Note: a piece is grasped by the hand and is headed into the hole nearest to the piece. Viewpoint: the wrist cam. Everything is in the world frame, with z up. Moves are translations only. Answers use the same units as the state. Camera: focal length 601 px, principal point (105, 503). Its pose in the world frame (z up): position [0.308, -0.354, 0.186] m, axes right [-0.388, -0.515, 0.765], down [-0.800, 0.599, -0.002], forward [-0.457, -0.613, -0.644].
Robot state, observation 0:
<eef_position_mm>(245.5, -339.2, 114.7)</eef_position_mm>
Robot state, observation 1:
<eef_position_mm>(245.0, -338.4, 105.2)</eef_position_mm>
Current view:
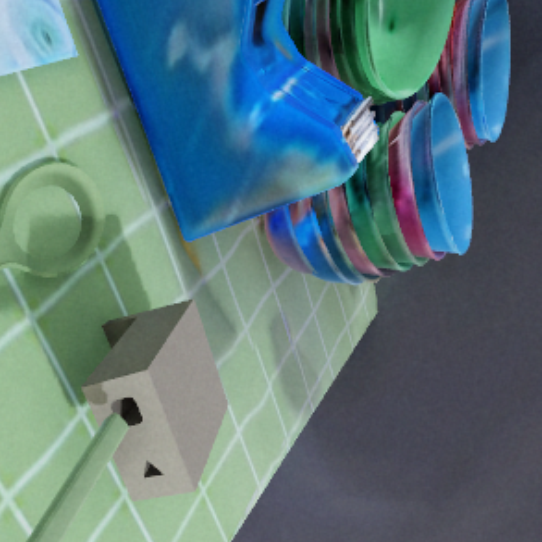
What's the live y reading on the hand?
-338.4 mm
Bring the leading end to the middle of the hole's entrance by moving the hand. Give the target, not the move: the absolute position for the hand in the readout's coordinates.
(244.3, -346.0, 103.6)
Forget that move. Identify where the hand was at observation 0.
(245.5, -339.2, 114.7)
